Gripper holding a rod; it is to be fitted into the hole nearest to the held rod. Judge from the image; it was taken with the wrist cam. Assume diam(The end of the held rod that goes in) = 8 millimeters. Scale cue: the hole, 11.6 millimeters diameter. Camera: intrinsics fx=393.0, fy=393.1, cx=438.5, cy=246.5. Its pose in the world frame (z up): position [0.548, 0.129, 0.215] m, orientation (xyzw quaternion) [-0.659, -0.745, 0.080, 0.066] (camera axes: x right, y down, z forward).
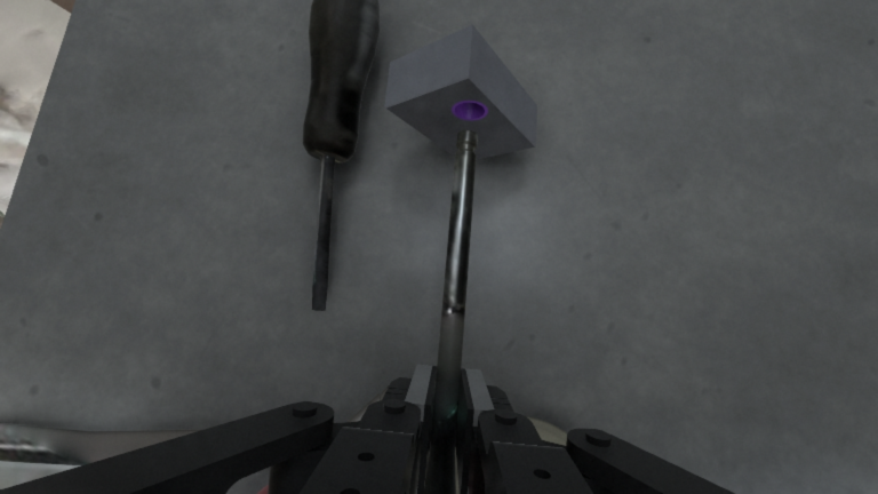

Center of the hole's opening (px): (469, 110)
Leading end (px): (467, 135)
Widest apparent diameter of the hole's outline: 30 px
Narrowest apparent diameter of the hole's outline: 16 px
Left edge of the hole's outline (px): (454, 110)
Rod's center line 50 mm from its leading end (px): (457, 261)
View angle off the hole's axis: 59 degrees
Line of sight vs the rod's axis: 59 degrees
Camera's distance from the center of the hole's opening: 16.2 cm
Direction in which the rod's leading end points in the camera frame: [0.09, -0.96, 0.26]
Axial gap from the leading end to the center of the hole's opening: 10.0 mm
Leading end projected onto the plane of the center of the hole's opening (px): (469, 111)
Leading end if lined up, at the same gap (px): (468, 134)

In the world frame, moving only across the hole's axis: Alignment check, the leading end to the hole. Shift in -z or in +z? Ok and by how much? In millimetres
+z, 0.5 mm

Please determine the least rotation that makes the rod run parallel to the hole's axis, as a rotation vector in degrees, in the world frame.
[0, 4, 0]

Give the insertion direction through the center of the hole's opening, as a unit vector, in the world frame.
[-1.00, -0.04, 0.00]

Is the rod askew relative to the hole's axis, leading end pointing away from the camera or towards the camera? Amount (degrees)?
Away, 4 degrees

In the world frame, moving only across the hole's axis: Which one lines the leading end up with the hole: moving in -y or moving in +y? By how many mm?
+y, 0.2 mm
